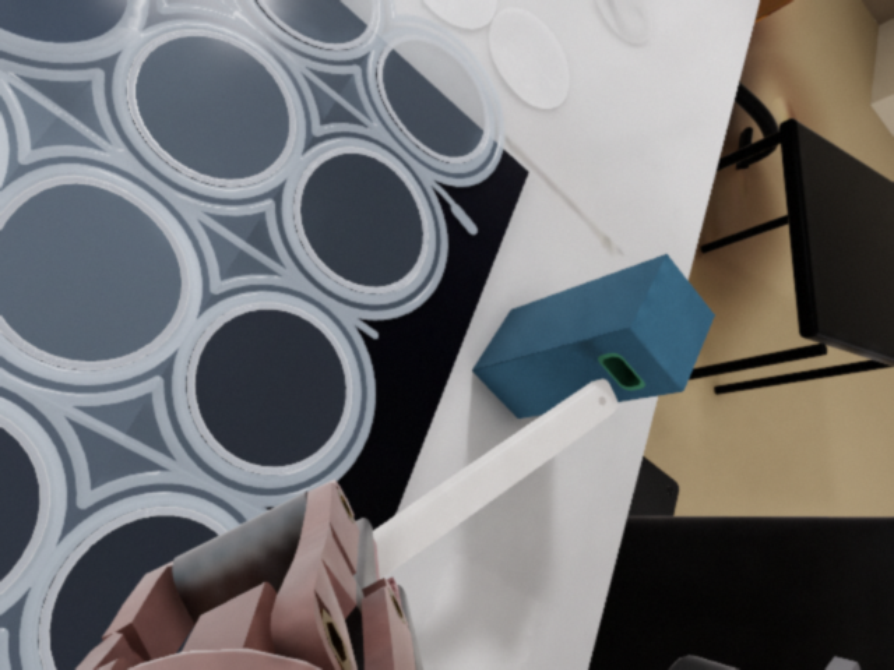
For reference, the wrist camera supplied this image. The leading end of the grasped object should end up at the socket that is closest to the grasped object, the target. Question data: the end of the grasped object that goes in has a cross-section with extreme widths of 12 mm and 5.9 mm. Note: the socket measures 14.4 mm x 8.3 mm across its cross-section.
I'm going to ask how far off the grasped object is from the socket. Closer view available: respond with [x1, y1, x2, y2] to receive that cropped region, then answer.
[490, 290, 720, 520]
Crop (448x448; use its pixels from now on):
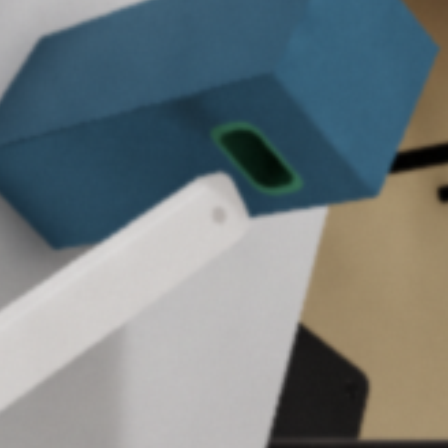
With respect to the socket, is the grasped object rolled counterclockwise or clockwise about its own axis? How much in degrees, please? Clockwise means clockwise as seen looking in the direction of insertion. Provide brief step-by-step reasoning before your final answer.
Across its leading end, its midline runs from [221, 169] to [247, 226]
Matched to the socket, that would run from [221, 169] to [246, 226]
So it's rolled about 1° counterclockwise
So: Counterclockwise, 1°
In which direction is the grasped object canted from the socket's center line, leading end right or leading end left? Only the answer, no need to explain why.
Right
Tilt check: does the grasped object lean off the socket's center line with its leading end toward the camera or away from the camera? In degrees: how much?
Away, 8°
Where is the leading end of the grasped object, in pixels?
[234, 198]
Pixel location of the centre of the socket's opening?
[256, 159]
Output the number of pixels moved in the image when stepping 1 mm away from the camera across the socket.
3.4
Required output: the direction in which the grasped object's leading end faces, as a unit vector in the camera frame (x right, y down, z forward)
[0.76, -0.41, 0.50]
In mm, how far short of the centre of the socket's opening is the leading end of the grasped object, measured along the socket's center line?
9.5 mm
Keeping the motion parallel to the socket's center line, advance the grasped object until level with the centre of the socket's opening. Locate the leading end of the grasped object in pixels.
[254, 157]
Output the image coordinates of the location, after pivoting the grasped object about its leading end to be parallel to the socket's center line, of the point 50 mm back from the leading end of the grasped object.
[114, 443]
